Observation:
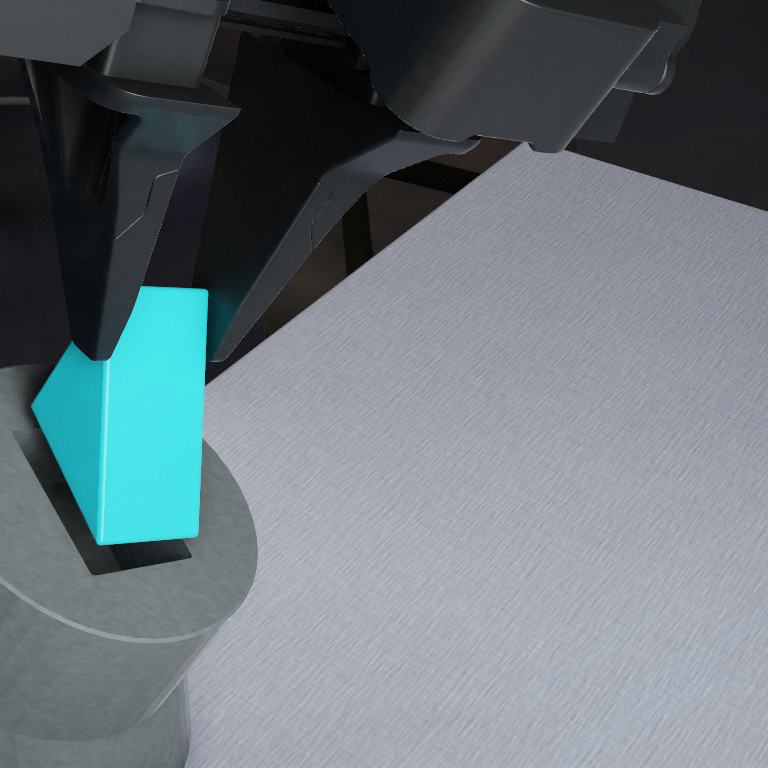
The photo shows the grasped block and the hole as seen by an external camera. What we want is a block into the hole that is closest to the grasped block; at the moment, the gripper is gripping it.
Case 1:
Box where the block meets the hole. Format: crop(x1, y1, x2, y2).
crop(0, 270, 330, 600)
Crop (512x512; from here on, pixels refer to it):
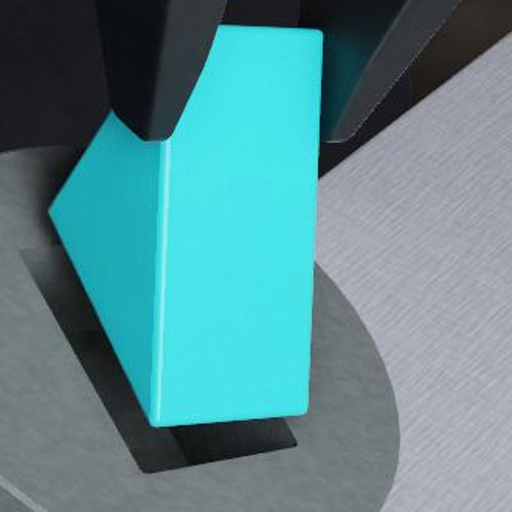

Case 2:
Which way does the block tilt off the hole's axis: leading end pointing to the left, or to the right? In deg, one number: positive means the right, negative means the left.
-1

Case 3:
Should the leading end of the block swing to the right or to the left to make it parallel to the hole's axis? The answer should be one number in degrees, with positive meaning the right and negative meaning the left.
1

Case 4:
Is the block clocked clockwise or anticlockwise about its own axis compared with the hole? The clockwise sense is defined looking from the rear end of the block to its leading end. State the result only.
Clockwise

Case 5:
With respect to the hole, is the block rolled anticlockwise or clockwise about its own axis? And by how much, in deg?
Clockwise, 4°

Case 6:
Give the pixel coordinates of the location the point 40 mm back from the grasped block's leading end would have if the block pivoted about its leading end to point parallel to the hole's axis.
(296, 135)

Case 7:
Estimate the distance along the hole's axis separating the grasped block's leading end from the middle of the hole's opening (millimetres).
3.2 mm

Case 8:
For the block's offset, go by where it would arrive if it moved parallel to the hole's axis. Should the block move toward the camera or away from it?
toward

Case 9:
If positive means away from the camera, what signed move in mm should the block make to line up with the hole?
-4.7 mm

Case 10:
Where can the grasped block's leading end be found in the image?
(174, 314)

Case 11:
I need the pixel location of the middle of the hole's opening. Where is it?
(159, 348)

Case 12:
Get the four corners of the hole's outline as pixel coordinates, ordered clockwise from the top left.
(16, 249), (173, 233), (300, 446), (143, 475)

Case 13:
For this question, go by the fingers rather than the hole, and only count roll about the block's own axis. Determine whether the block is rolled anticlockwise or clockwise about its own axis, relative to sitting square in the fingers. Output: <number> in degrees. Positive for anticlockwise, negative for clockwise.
1

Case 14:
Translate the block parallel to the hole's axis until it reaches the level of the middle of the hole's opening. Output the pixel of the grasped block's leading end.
(165, 327)
